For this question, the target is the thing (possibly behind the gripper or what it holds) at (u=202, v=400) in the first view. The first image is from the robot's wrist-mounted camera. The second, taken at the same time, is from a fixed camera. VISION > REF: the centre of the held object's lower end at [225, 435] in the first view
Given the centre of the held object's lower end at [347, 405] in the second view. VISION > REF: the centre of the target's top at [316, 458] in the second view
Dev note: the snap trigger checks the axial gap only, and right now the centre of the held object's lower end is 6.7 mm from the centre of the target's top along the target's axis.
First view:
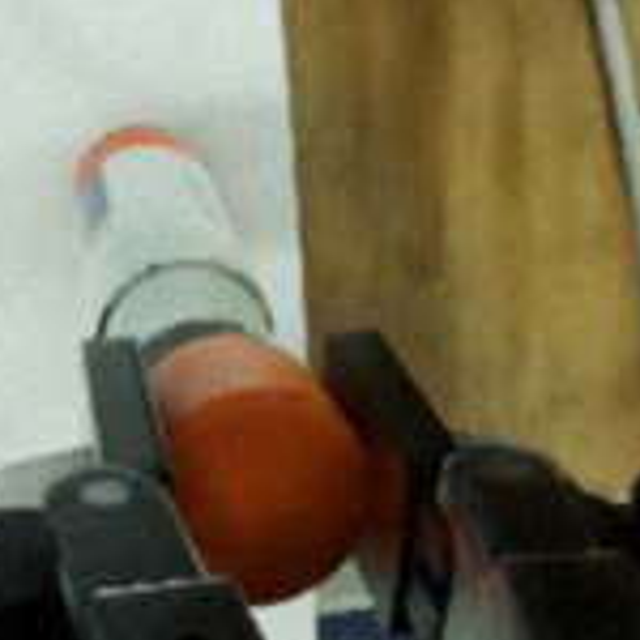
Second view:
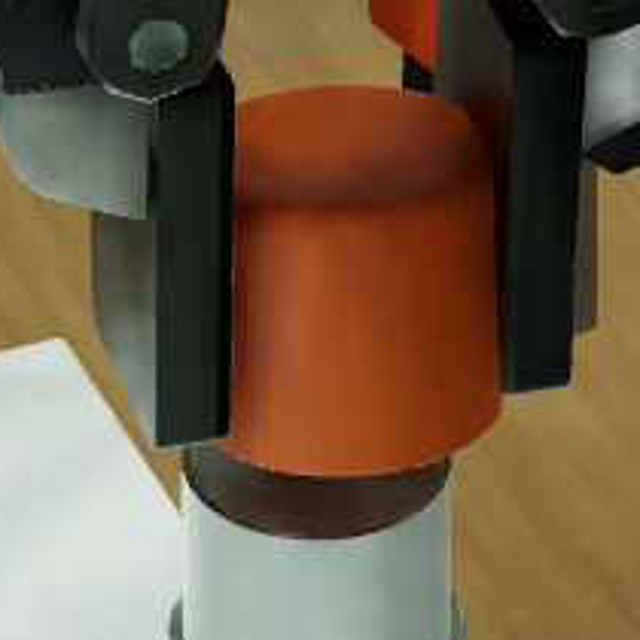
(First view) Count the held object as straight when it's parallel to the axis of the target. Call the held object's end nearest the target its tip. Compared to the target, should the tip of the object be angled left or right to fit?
Right.
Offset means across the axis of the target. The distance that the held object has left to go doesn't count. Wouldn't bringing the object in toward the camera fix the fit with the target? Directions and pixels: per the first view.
Yes
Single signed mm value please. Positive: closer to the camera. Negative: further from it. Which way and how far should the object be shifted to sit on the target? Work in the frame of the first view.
2.4
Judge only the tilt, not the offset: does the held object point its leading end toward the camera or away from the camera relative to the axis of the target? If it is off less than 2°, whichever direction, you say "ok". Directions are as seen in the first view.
Away
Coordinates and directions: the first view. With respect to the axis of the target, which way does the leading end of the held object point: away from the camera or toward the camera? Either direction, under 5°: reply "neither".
Away
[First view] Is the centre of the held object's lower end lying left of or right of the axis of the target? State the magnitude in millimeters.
Right, 1.6 mm
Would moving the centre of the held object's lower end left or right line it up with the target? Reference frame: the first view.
Left
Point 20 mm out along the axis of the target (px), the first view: [222, 473]
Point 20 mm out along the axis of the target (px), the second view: [316, 274]
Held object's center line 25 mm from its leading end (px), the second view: [336, 147]
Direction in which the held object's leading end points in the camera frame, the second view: [0.02, 0.88, 0.48]
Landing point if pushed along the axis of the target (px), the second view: [347, 465]
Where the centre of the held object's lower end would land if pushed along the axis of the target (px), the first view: [218, 412]
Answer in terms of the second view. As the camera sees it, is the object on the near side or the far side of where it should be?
the near side
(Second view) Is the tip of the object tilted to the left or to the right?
The tip is tilted to the right.
